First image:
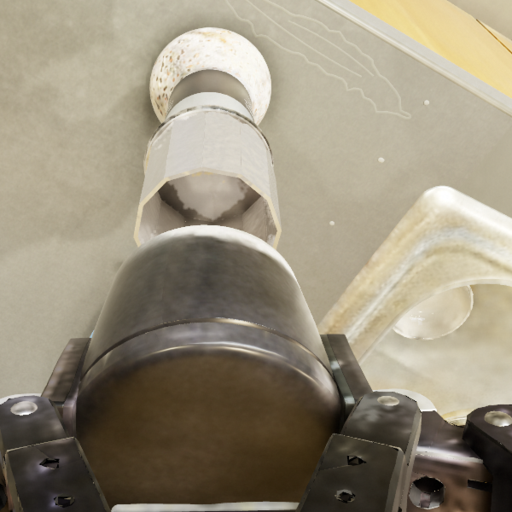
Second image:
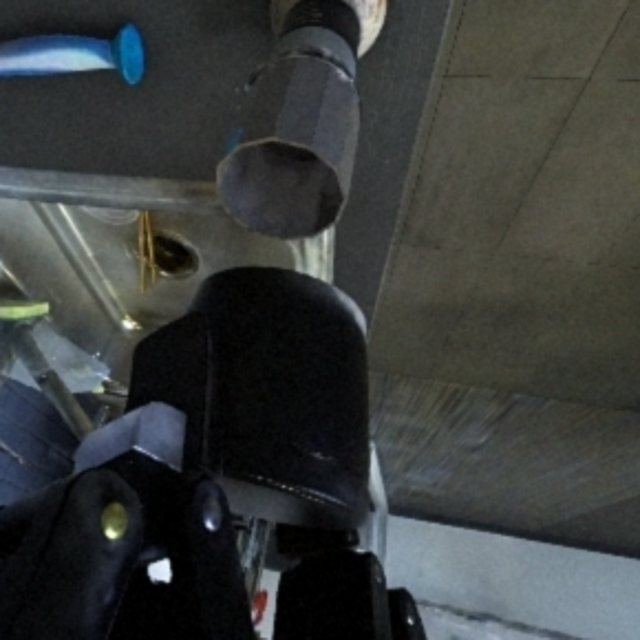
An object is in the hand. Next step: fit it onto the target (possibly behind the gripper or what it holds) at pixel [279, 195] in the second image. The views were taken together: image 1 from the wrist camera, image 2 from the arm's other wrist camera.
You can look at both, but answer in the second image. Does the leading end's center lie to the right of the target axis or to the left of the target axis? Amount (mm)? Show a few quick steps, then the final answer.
Leading end at x=277, y=315, target at x=279, y=195
Gap along the axis ≈ 54.7 mm
Pushed straight on, it lands at x=306, y=187
Its miss has a component of 24.4 px to the right
Scale that way ≈ 2.77 px/mm
Offset = 24.4 / 2.77 = 8.8 mm
Final answer: right, 8.8 mm

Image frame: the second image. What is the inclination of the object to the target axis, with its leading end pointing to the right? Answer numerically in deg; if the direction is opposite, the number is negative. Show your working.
Leading end at x=277, y=315
50 mm back along its center line: x=238, y=493
If it were straight, that would be at x=238, y=492
The difference has a component of 0.8 px to the right
At about 4.23 px/mm, that's 0.8 / 4.23 = 0.2 mm
Its tail end leans asin(0.2 / 50) = 0° that way
Final answer: 0

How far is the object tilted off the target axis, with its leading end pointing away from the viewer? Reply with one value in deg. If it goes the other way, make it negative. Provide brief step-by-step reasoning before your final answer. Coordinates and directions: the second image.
If it were straight, the object would be seen about 59° from end-on
It's seen about 60° from end-on
Its tail end leans 60 - 59 = 1° away from the viewer, so its leading end points toward the viewer
Final answer: -1

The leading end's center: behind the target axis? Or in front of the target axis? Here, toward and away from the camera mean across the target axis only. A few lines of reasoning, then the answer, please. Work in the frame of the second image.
The second image: leading end at x=277, y=315, target at x=279, y=195
The first image: leading end at x=205, y=304, target at x=207, y=233
Let g be the gap along the axis, d the offset away from the second image's camera, and s the offset to the right in the second image
s ≈ 8.8 mm
In the second image it looks 33.2 mm out along the axis: 0.7 g + 0.72 d - 0.03 s = 33.2
In the first image it looks 0.3 mm across the axis (right is positive): 0.79 d + 0.62 s = 0.3
Solving: g = 54.5 mm, d = -6.5 mm
Final answer: in front

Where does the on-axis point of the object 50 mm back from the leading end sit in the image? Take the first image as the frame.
x=204, y=449

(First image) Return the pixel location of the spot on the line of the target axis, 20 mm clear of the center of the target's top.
x=205, y=266

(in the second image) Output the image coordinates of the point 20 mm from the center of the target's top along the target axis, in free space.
x=268, y=235

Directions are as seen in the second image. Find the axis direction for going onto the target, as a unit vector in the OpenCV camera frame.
[0.23, -0.82, 0.52]

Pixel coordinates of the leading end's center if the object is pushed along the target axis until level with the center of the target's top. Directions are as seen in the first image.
x=209, y=204

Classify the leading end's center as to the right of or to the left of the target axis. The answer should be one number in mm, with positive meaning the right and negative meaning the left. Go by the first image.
0.3
